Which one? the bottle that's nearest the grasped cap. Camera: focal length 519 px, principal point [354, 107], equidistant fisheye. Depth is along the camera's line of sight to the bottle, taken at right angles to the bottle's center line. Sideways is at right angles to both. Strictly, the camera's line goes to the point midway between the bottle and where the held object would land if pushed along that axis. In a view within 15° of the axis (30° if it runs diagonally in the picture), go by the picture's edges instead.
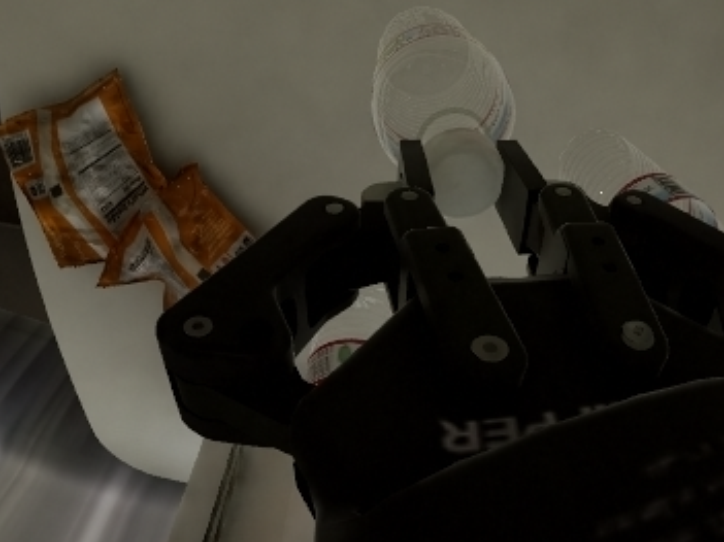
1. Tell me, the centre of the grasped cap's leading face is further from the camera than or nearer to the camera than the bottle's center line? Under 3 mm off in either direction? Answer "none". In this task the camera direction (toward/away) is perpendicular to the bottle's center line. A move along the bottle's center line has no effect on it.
none
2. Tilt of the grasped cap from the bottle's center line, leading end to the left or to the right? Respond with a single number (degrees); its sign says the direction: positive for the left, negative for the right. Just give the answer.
+1
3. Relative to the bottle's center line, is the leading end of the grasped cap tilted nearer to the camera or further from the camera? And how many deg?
4 deg nearer
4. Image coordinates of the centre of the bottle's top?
[457, 155]
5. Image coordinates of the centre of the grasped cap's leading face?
[457, 167]
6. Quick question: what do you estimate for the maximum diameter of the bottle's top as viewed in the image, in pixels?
65
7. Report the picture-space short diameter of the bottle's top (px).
59
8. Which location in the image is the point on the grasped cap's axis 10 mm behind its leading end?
[463, 181]
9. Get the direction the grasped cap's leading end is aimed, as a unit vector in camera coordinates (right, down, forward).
[0.01, -0.33, 0.94]
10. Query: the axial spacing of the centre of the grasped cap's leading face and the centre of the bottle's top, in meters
0.0077
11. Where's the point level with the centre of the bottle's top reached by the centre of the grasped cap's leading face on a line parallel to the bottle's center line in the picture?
[454, 158]
